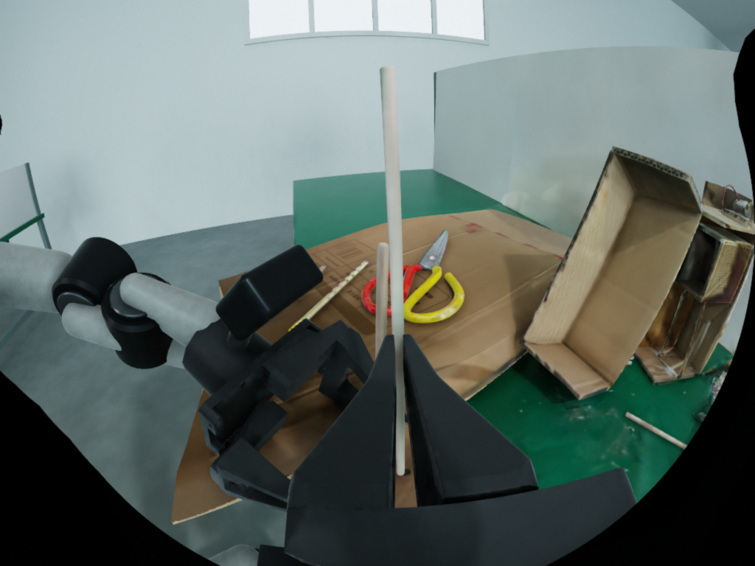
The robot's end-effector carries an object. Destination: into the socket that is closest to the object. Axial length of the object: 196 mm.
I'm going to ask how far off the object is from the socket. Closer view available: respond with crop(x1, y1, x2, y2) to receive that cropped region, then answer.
crop(340, 410, 440, 510)
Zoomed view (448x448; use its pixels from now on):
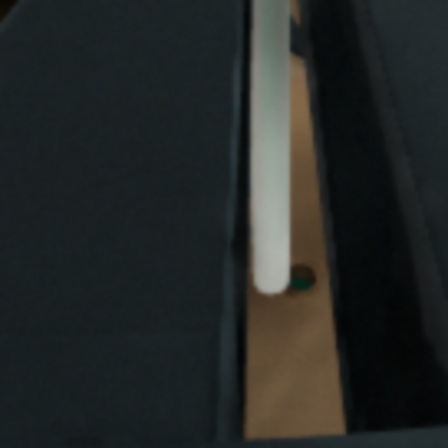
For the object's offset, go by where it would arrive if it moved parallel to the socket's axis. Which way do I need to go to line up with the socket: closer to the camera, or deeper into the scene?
Deeper into the scene.
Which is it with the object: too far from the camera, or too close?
Too close to the camera, 2 mm.
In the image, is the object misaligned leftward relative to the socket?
Yes
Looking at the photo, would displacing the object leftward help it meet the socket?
No
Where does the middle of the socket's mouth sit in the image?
(299, 278)
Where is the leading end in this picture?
(271, 281)
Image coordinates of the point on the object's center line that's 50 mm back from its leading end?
(268, 54)
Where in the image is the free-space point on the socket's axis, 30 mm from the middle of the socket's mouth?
(305, 156)
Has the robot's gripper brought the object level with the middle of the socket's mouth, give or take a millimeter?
no
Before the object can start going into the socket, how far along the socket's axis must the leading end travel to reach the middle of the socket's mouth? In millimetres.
3 mm
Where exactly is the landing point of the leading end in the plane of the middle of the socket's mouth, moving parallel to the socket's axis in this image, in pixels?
(271, 290)
